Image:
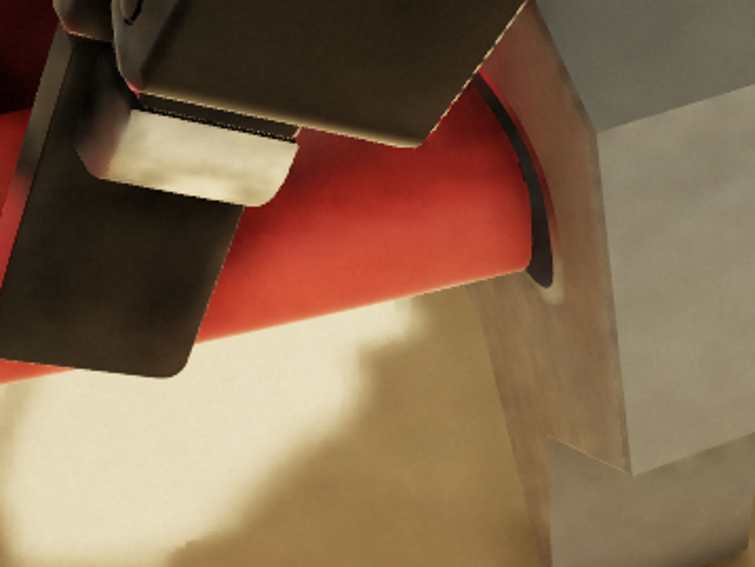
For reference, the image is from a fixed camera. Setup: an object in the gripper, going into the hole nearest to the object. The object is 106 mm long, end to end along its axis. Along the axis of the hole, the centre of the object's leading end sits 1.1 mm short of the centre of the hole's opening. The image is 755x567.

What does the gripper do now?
Tilt the object's tail end 4° toward the bottom of the picture and 4° away from the viewer, pivoting on its leading end. Then guide it straight in.
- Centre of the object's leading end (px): x=472, y=145
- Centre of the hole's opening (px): x=479, y=143
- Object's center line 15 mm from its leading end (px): x=358, y=170
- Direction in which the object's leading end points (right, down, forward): [0.90, -0.27, 0.33]
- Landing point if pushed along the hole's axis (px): x=480, y=143
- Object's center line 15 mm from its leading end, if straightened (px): x=359, y=179
